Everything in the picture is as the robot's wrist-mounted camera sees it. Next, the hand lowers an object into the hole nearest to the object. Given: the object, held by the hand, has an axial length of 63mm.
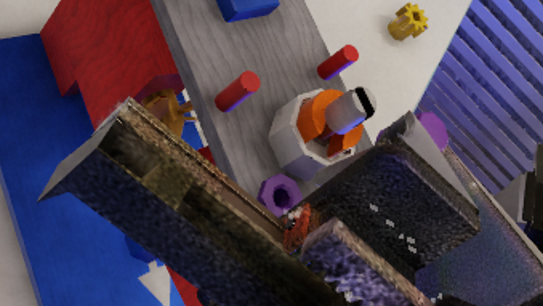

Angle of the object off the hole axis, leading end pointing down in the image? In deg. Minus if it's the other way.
-4

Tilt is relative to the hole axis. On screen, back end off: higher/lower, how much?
Lower, 4°

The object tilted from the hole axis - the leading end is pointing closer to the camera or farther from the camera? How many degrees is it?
Closer, 1°

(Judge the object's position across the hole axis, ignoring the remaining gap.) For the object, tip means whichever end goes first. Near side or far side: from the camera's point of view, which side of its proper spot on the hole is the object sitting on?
Far side

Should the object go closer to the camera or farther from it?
Closer

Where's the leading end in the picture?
[317, 180]

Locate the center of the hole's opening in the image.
[282, 197]

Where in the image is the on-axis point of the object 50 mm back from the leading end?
[406, 143]

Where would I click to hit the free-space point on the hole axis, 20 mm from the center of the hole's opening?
[310, 181]

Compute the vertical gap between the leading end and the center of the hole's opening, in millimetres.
21.1 mm

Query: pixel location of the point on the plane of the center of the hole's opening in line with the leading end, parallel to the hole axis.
[288, 196]

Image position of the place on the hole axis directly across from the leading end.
[312, 181]
